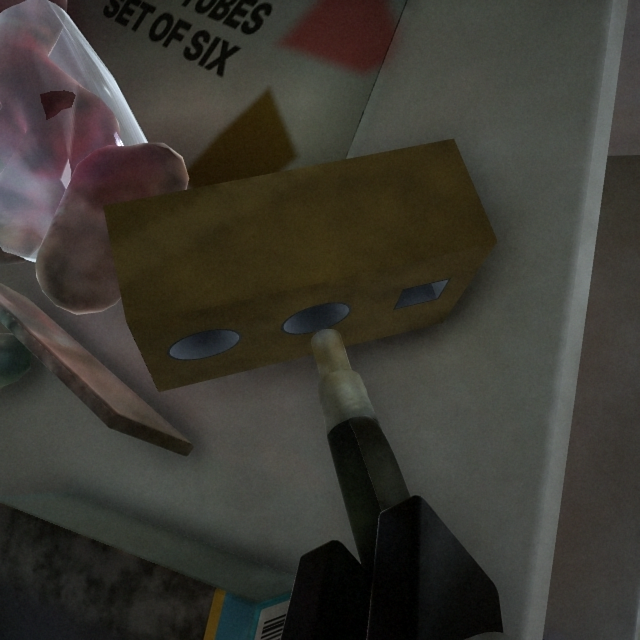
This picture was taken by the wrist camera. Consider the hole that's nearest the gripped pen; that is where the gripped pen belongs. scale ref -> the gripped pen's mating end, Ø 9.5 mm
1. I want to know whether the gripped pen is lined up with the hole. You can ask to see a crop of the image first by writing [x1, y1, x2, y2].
[180, 230, 440, 490]
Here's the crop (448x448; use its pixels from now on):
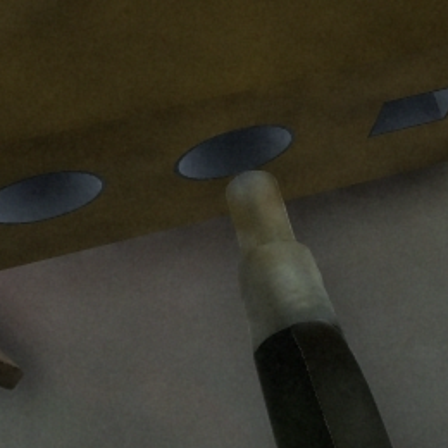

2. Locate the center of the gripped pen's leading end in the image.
(250, 186)

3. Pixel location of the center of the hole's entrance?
(235, 153)

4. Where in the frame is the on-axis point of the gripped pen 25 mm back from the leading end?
(309, 369)

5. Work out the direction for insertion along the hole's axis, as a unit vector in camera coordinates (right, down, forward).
[-0.28, -0.90, 0.34]

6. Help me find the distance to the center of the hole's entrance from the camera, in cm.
13.8 cm

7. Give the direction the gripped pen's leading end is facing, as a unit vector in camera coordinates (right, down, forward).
[-0.23, -0.73, 0.64]

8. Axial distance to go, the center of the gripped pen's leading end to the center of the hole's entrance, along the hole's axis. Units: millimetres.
4.4 mm

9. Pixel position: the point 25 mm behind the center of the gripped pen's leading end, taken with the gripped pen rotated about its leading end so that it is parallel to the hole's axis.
(315, 394)

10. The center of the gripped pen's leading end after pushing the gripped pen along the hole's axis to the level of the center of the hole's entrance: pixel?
(239, 151)

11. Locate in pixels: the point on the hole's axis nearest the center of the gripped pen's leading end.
(245, 187)

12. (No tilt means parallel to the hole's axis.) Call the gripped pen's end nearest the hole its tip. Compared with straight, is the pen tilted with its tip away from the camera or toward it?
It's tilted with its tip away from the camera.
